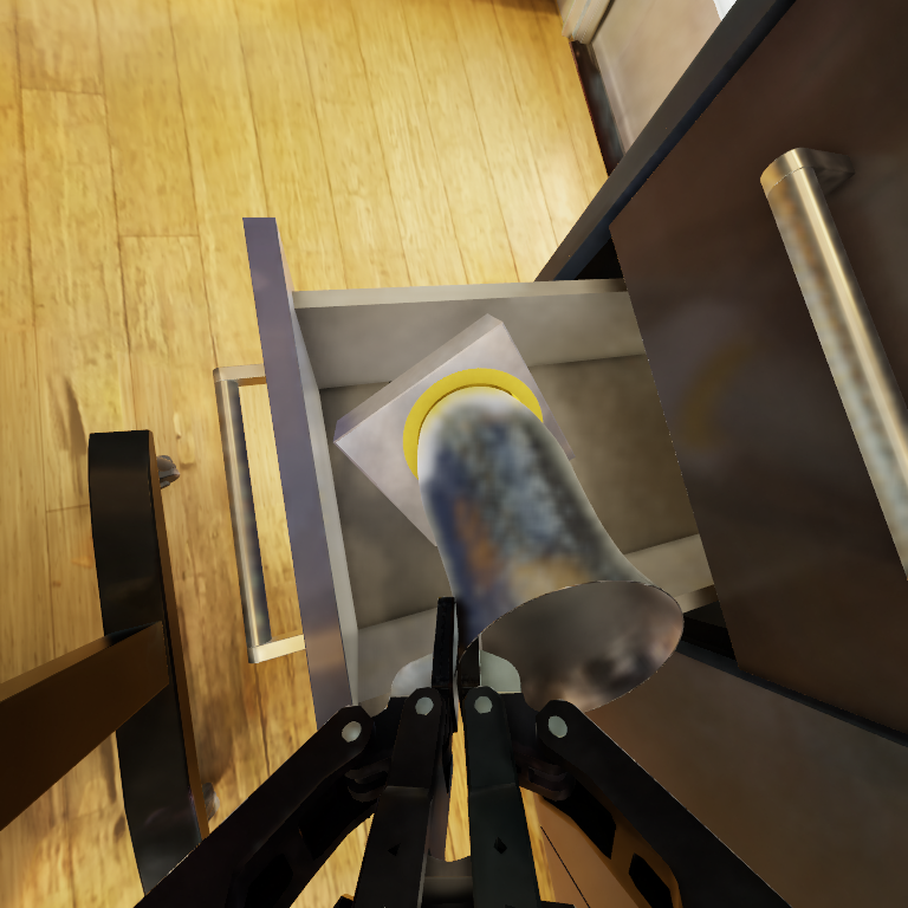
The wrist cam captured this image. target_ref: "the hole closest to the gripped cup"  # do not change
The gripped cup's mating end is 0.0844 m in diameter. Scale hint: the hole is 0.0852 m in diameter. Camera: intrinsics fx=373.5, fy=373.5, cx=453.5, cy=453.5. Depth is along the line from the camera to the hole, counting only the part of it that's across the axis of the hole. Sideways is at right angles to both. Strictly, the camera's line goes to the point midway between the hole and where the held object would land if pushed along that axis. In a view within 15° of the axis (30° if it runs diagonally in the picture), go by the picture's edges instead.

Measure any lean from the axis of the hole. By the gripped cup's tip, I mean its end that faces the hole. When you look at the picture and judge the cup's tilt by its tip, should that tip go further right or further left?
The tip should go further left.
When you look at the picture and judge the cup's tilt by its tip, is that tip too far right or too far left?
The tip is too far right.
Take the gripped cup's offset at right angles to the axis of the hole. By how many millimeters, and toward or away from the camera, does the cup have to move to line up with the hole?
7.6 mm away from the camera.
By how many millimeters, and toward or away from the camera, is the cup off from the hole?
7.6 mm toward the camera.
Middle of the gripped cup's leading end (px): (475, 439)
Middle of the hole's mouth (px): (475, 439)
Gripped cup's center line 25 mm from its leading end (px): (483, 457)
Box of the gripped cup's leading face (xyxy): [419, 386, 528, 485]
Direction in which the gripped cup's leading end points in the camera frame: [-0.15, -0.51, 0.85]
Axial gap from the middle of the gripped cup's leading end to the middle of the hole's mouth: 1.36 cm
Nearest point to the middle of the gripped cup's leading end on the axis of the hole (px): (479, 447)
